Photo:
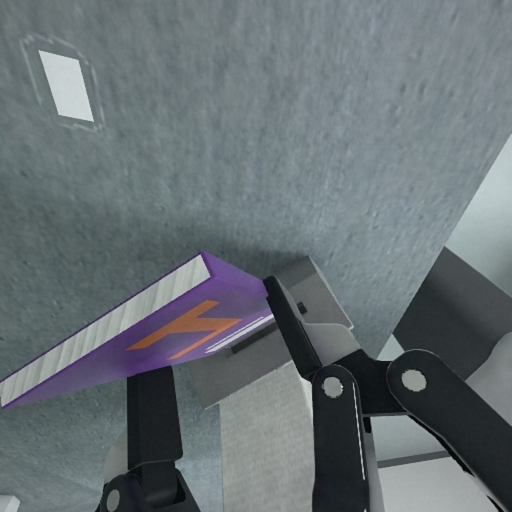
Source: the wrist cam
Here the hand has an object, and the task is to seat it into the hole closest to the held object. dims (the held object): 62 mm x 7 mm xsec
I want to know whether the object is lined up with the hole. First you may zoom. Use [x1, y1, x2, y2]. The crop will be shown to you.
[60, 160, 370, 470]
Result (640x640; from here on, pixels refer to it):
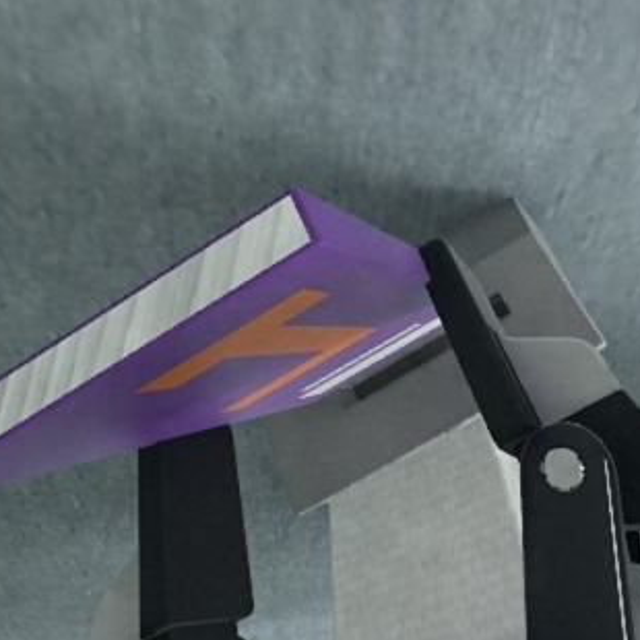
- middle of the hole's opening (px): [420, 351]
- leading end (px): [395, 342]
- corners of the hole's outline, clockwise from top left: [334, 387], [498, 291], [511, 312], [344, 410]
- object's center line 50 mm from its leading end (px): [322, 346]
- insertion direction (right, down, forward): [0.31, 0.30, 0.90]
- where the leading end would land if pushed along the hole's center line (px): [410, 345]
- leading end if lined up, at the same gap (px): [406, 349]
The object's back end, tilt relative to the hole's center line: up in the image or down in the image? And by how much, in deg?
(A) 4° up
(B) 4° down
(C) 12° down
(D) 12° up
B
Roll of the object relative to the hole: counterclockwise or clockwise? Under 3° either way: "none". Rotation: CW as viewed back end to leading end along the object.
none
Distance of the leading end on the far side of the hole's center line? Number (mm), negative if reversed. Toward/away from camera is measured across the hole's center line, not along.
+3.7
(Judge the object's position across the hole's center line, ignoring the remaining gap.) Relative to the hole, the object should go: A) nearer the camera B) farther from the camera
A
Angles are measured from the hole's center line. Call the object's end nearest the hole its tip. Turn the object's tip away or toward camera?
toward
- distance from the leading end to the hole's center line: 3.9 mm
